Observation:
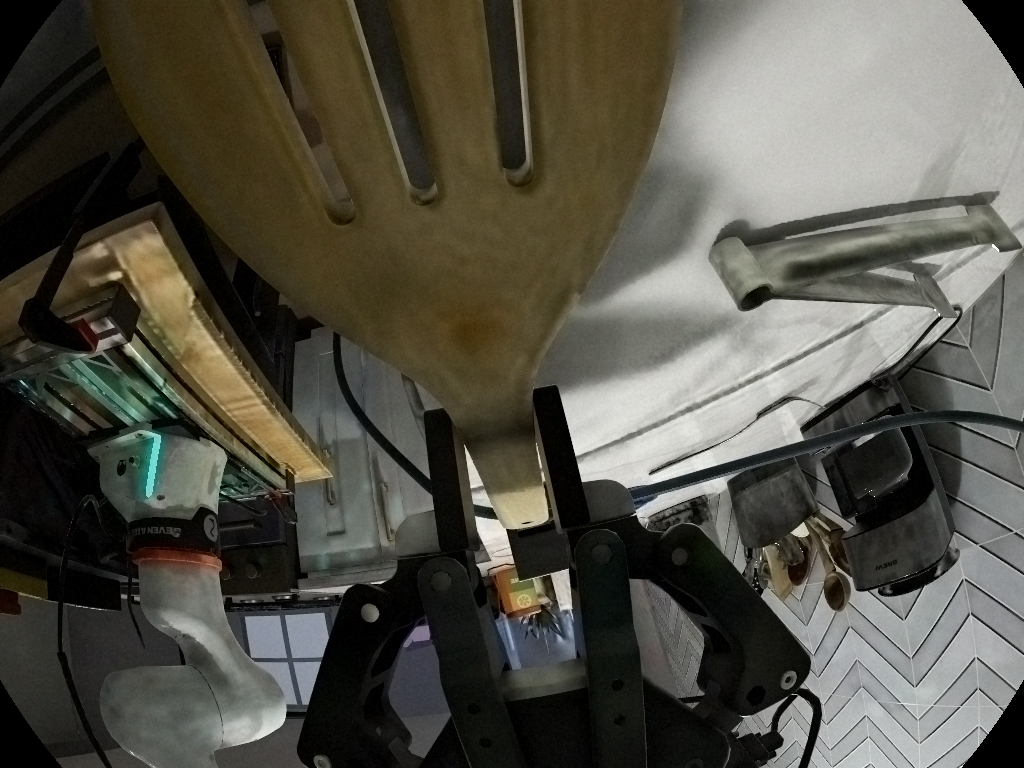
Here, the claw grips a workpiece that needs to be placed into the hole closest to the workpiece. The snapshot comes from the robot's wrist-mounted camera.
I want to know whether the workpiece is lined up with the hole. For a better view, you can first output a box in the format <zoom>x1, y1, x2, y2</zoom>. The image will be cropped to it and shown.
<zoom>450, 460, 560, 570</zoom>
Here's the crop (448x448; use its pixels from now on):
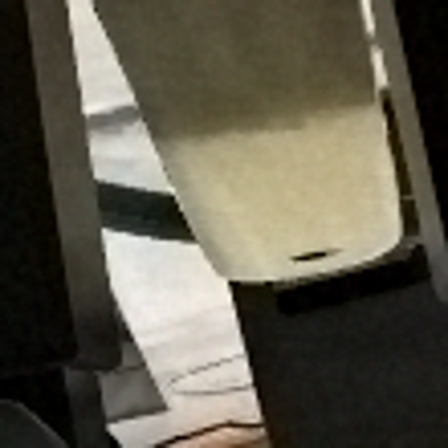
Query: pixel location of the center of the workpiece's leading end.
(309, 250)
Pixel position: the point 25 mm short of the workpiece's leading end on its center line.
(300, 221)
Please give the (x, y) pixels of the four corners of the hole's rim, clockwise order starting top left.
(269, 270), (420, 232), (433, 279), (281, 317)
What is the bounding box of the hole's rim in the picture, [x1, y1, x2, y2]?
[269, 232, 433, 317]
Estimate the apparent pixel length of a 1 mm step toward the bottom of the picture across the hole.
5.2
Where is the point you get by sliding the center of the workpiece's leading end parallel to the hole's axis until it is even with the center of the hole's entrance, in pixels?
(303, 289)
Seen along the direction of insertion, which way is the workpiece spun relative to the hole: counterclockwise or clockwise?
It's spun clockwise.
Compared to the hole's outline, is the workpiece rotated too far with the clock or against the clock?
with
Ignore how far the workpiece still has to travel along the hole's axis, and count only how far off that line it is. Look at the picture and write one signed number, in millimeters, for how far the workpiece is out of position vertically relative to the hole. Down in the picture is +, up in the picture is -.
+2.6 mm
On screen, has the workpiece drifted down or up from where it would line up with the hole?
Down
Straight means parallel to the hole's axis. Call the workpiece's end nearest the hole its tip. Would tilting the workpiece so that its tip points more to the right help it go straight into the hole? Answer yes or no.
no
